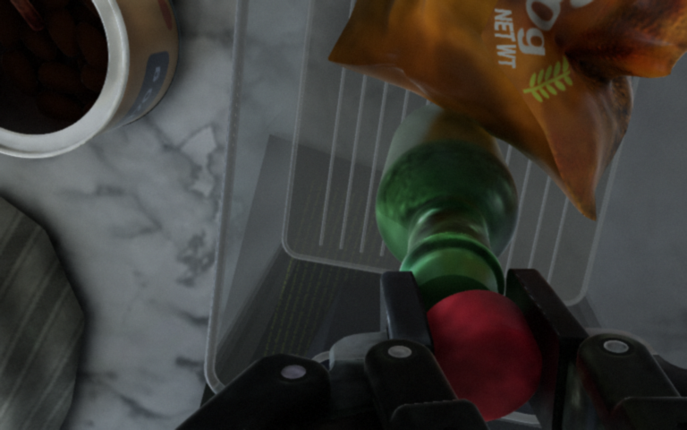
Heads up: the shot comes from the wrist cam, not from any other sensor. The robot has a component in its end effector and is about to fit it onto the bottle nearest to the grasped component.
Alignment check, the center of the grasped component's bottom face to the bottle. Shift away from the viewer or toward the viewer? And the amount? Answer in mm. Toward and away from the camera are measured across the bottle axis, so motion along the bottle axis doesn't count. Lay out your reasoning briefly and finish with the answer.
Leading end at (470, 336), bottle at (452, 319)
Gap along the axis ≈ 4.7 mm
Pushed straight on, it lands at (469, 327)
Its miss has a component of 8.6 px away from the viewer
Scale that way ≈ 4.19 px/mm
Offset = 8.6 / 4.19 = 2.1 mm
So: 2.1 mm toward

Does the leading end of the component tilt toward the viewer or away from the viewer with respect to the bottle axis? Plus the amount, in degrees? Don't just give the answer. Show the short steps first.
Leading end at (470, 336)
10 mm back along its center line: (481, 366)
If it were straight, that would be at (472, 359)
The difference has a component of 8.5 px away from the viewer
At about 4.5 px/mm, that's 8.5 / 4.5 = 1.9 mm
Its tail end leans asin(1.9 / 10) = 11° that way, so its leading end points toward the viewer
So: 11 deg toward

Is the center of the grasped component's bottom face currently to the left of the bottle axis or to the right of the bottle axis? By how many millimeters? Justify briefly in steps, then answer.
Leading end at (470, 336), bottle at (452, 319)
Gap along the axis ≈ 4.7 mm
Pushed straight on, it lands at (469, 327)
Its miss has a component of 16.0 px to the right
Scale that way ≈ 4.61 px/mm
Offset = 16.0 / 4.61 = 3.5 mm
So: 3.5 mm right
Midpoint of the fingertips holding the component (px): (456, 307)
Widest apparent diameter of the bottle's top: 97 px
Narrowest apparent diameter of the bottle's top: 88 px
